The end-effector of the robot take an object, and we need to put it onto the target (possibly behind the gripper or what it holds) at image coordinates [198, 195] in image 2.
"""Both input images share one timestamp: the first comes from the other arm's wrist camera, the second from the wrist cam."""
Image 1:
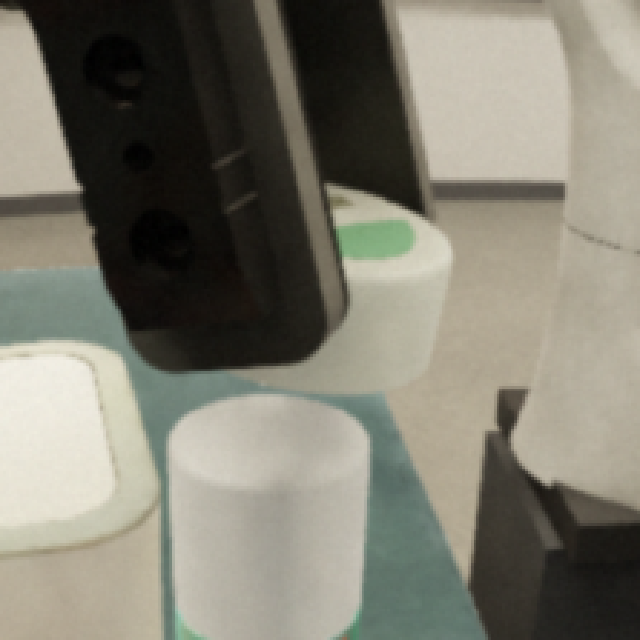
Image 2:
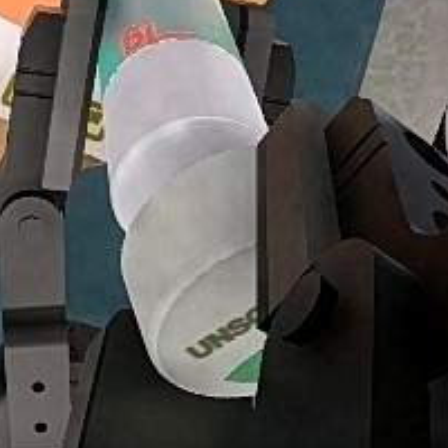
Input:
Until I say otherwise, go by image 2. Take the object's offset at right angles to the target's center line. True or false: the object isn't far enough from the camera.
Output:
True

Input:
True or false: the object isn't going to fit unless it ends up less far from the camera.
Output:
False

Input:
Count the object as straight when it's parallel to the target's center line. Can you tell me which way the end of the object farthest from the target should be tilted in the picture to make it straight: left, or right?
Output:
Left

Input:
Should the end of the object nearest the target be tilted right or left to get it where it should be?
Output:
right

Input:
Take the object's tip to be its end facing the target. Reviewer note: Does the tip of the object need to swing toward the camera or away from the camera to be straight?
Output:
The tip needs to swing 7° away from the camera.

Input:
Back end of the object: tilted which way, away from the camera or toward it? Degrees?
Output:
Away from the camera, 7°

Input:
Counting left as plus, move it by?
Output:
4.1 mm

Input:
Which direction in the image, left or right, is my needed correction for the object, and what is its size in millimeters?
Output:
Left, 4.1 mm
